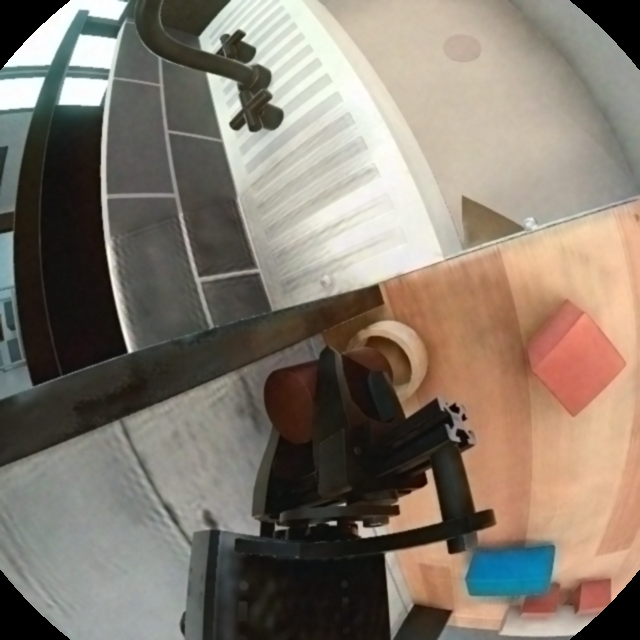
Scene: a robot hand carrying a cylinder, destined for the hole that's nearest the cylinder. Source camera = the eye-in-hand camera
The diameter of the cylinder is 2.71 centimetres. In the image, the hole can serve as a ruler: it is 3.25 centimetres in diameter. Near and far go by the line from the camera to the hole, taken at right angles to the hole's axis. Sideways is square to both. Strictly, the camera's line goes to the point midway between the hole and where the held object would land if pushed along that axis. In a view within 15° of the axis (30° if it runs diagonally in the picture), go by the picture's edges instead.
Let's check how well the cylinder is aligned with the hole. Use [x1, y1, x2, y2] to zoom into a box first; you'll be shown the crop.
[240, 310, 440, 510]
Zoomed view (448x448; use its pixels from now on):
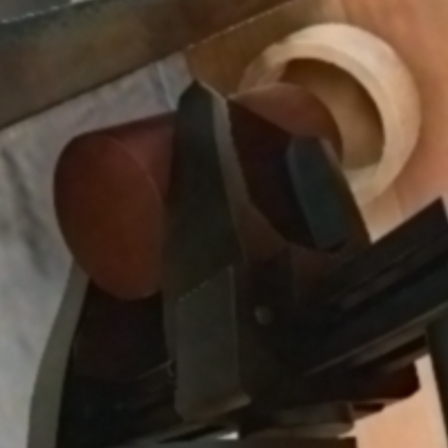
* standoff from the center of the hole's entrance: 6 mm
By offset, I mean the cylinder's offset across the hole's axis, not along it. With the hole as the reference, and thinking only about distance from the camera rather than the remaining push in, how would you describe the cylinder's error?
Further from the camera than the target
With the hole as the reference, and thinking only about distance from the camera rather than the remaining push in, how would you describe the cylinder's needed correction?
Closer to the camera
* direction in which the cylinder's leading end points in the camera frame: [0.67, -0.08, 0.73]
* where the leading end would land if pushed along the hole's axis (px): [299, 135]
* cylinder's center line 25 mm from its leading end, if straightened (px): [225, 198]
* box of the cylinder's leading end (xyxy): [236, 82, 344, 206]
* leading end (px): [287, 145]
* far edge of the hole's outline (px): [266, 170]
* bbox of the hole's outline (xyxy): [246, 58, 383, 198]
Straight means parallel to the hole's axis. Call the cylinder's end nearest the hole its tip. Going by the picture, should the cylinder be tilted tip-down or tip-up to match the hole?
tip-up
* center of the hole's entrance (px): [312, 131]
